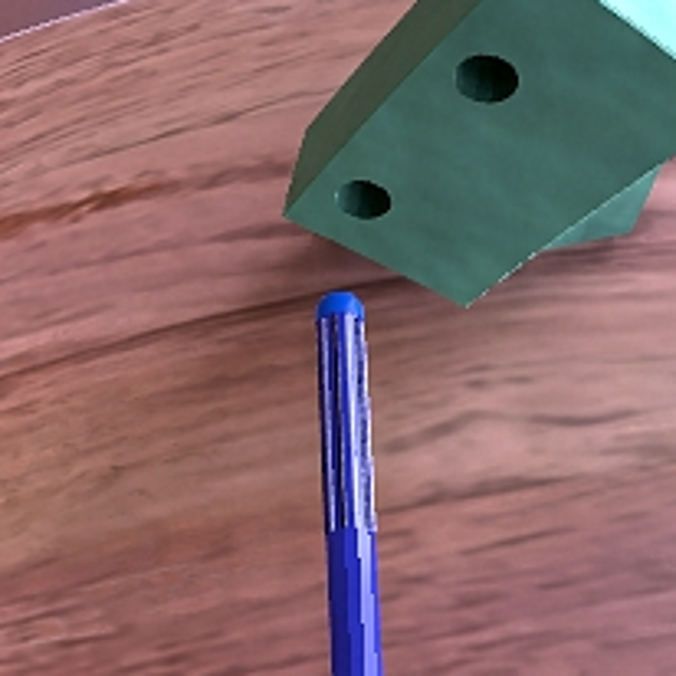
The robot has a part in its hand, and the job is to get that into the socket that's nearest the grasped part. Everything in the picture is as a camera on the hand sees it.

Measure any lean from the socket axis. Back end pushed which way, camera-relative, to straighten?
Toward the camera.
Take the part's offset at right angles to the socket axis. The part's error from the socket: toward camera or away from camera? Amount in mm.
Toward camera, 7.5 mm.
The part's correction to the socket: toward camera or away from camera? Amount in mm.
Away from camera, 7.5 mm.
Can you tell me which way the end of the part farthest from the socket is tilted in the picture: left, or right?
Right
